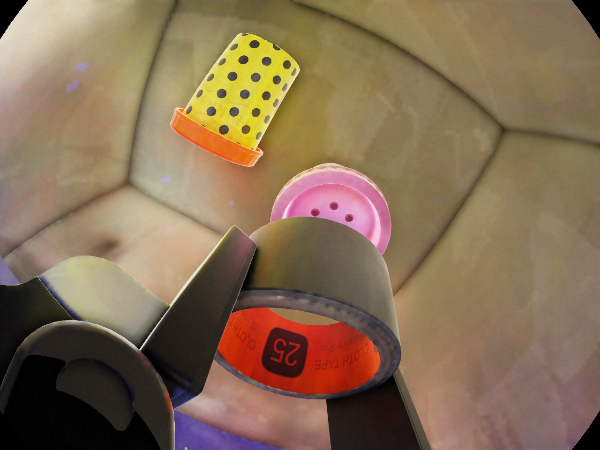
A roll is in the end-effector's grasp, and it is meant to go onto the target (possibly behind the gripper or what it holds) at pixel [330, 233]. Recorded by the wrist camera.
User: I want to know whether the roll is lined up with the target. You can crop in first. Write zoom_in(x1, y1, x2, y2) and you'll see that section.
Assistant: zoom_in(170, 130, 480, 440)
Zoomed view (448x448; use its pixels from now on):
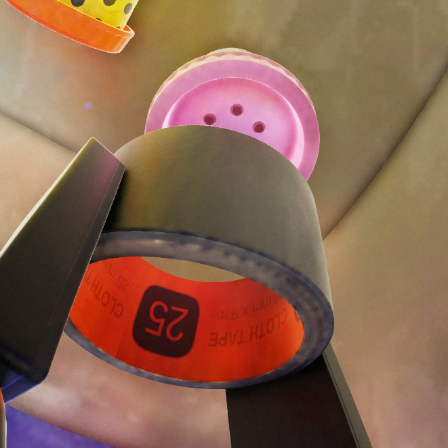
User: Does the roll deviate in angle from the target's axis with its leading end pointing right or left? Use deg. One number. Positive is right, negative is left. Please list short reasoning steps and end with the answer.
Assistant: Leading end at [202, 225]
20 mm back along its center line: [184, 305]
If it were straight, that would be at [192, 301]
The difference has a component of 7.4 px left
At about 6.23 px/mm, that's 7.4 / 6.23 = 1.2 mm
Its tail end leans asin(1.2 / 20) = 3° that way, so its leading end points right
=> 3
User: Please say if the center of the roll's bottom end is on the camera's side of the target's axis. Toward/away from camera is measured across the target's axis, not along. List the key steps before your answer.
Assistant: Leading end at [202, 225], target at [232, 149]
Gap along the axis ≈ 30.8 mm
Pushed straight on, it lands at [210, 155]
Its miss has a component of 6.5 px away from the camera
Scale that way ≈ 3.22 px/mm
Offset = 6.5 / 3.22 = 2.0 mm
=> no
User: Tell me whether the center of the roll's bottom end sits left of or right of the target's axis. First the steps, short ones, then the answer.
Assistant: Leading end at [202, 225], target at [232, 149]
Gap along the axis ≈ 30.8 mm
Pushed straight on, it lands at [210, 155]
Its miss has a component of 21.5 px left
Scale that way ≈ 3.61 px/mm
Offset = 21.5 / 3.61 = 6.0 mm
=> left
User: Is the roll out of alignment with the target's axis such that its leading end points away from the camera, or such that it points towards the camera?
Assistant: towards
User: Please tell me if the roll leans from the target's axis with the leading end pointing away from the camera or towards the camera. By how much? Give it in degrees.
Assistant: towards, 4°
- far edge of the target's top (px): [226, 221]
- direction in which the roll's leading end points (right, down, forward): [0.17, -0.47, 0.87]
